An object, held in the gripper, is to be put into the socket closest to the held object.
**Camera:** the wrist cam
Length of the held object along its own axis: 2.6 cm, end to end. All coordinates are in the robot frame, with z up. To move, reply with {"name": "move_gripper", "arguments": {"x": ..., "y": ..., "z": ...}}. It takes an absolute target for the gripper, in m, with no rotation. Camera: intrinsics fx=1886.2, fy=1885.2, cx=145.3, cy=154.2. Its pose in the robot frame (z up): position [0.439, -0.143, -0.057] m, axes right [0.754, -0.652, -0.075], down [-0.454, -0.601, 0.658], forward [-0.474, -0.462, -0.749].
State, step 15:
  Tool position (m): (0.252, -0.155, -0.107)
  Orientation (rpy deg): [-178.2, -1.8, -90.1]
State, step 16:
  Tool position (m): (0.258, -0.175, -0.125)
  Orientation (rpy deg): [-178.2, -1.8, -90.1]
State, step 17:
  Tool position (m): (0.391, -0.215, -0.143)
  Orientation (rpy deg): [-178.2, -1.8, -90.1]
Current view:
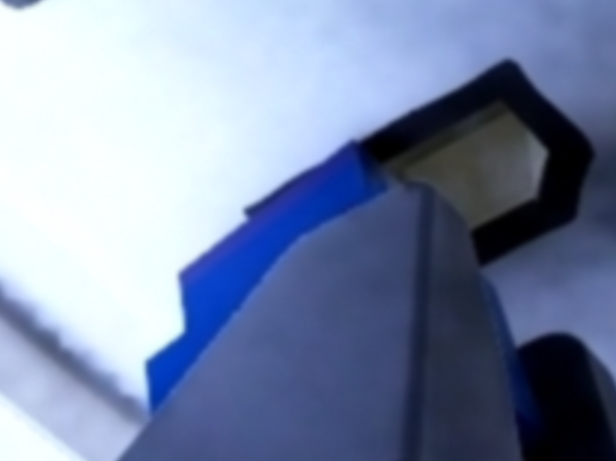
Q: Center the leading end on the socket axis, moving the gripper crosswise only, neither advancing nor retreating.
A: {"name": "move_gripper", "arguments": {"x": 0.399, "y": -0.220, "z": -0.143}}
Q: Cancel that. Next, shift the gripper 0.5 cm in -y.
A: {"name": "move_gripper", "arguments": {"x": 0.391, "y": -0.220, "z": -0.143}}
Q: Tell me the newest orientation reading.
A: [-178.2, -1.8, -90.1]
